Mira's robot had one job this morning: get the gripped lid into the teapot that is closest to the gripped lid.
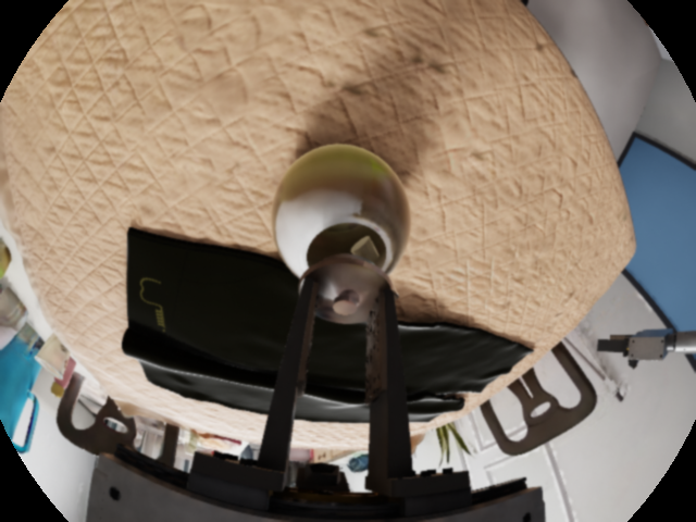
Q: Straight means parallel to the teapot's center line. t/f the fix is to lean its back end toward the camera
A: true

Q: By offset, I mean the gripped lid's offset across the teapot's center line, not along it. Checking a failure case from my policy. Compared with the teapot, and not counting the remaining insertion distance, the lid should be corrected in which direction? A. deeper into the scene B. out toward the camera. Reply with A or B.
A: B

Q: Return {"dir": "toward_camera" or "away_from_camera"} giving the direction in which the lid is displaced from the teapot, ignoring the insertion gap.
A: {"dir": "away_from_camera"}

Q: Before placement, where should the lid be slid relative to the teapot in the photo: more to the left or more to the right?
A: It should be slid more to the right.

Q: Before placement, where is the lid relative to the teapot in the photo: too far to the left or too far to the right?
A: It's too far to the left.

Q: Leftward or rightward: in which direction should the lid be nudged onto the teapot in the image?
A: Rightward

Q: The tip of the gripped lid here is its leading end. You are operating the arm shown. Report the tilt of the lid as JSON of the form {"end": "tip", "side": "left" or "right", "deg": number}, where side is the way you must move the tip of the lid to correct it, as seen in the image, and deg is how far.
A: {"end": "tip", "side": "left", "deg": 8.3}
